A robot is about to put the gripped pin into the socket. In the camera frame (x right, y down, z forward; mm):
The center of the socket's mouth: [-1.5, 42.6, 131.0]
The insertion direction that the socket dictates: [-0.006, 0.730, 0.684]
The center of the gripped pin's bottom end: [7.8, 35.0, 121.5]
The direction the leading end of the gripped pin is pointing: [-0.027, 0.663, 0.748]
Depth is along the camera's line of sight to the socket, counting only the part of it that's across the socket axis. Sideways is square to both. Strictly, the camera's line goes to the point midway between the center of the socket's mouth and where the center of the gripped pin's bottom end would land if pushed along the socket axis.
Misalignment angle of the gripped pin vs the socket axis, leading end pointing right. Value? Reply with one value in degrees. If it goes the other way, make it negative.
-1
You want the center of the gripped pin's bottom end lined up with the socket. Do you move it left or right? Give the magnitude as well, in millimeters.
9 mm left
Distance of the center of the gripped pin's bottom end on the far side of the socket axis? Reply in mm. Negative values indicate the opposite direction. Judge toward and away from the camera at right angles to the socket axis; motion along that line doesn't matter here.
-1
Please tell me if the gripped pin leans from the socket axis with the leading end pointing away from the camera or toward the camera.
Away
